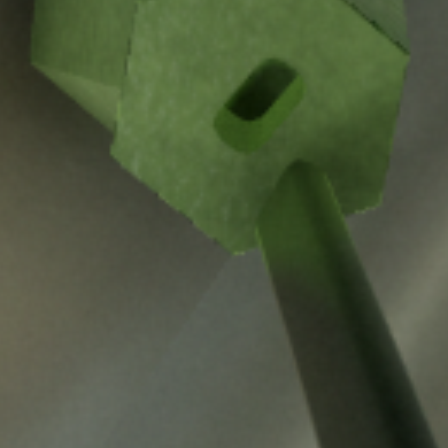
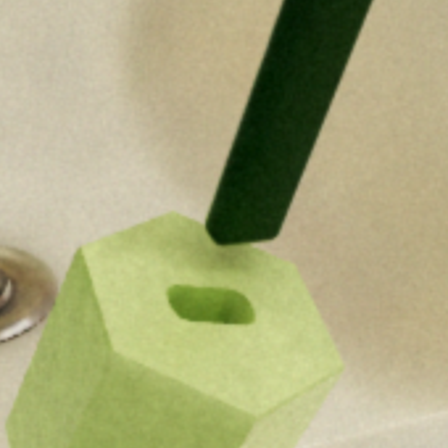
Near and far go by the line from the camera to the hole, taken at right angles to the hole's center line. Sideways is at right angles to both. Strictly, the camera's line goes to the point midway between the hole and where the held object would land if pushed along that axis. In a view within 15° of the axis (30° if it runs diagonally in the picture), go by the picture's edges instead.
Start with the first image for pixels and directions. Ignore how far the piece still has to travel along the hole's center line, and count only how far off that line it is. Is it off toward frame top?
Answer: No

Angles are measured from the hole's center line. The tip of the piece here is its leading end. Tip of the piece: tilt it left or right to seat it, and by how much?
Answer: Right by 5°

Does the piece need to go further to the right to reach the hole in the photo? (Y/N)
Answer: N

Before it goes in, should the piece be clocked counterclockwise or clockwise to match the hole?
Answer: clockwise

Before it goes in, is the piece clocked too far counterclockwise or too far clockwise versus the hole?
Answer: counterclockwise
